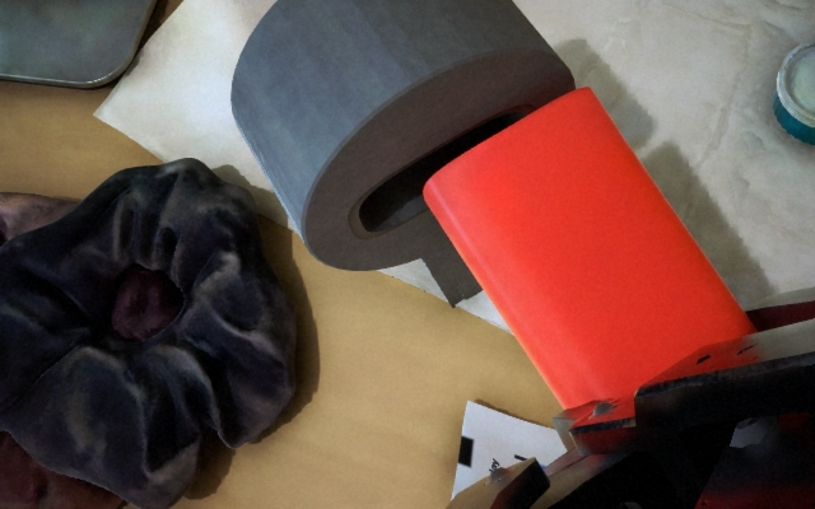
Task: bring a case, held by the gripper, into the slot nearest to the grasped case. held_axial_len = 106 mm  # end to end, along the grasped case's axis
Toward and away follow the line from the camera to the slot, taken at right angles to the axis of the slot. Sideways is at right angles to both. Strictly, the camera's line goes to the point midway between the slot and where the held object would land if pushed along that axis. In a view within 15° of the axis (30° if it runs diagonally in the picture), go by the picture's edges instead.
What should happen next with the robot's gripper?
Tilt the case's rear end 2.3° right and 6.0° toward the camera, pivoting on its leading end. Shift the case 14 mm left and 2 mm away from the camera. Then push it straight in.
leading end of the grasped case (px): (507, 144)
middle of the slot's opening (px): (444, 172)
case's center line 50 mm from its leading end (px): (640, 341)
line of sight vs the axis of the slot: 61.0°
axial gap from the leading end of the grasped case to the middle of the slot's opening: 5 mm
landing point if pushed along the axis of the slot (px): (495, 129)
